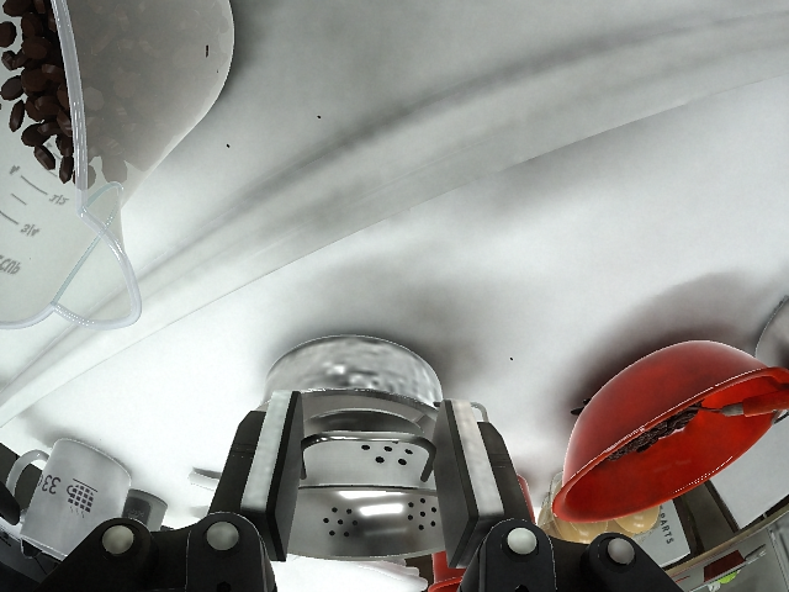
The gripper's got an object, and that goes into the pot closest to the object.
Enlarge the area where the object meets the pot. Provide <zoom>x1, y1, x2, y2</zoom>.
<zoom>110, 142, 560, 592</zoom>
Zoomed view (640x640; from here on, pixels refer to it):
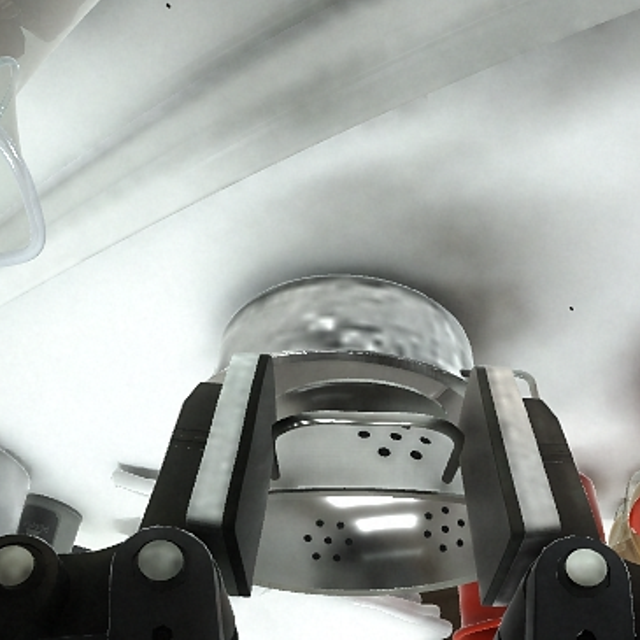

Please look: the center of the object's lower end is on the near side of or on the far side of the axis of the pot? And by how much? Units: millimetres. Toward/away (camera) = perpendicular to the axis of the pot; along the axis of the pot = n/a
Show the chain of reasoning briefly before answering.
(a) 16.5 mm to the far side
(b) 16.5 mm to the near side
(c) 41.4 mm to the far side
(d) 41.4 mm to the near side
Leading end at [354, 429], pot at [342, 444]
Gap along the axis ≈ 3.7 mm
Pushed straight in, it lands at [354, 419]
Its miss has a component of 25.4 px to the near side
Scale that way ≈ 1.54 px/mm
Offset = 25.4 / 1.54 = 16.5 mm
Answer: b

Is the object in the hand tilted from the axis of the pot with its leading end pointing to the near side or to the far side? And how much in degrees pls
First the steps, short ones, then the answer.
Leading end at [354, 429]
30 mm back along its center line: [354, 524]
If it were straight, that would be at [352, 523]
The difference has a component of 1.0 px to the far side
At about 1.23 px/mm, that's 1.0 / 1.23 = 0.8 mm
Its back end leans asin(0.8 / 30) = 2° that way, so its leading end points to the near side
Answer: Near side, 2°

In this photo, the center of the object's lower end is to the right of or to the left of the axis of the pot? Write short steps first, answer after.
Leading end at [354, 429], pot at [342, 444]
Gap along the axis ≈ 3.7 mm
Pushed straight in, it lands at [354, 419]
Its miss has a component of 11.5 px right
Scale that way ≈ 3.22 px/mm
Offset = 11.5 / 3.22 = 3.6 mm
Answer: Right

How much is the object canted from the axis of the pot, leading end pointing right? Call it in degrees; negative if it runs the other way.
-1

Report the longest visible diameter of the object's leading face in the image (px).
189 px

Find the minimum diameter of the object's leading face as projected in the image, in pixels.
89 px

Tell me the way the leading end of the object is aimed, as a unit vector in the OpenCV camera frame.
[-0.05, -0.65, 0.76]
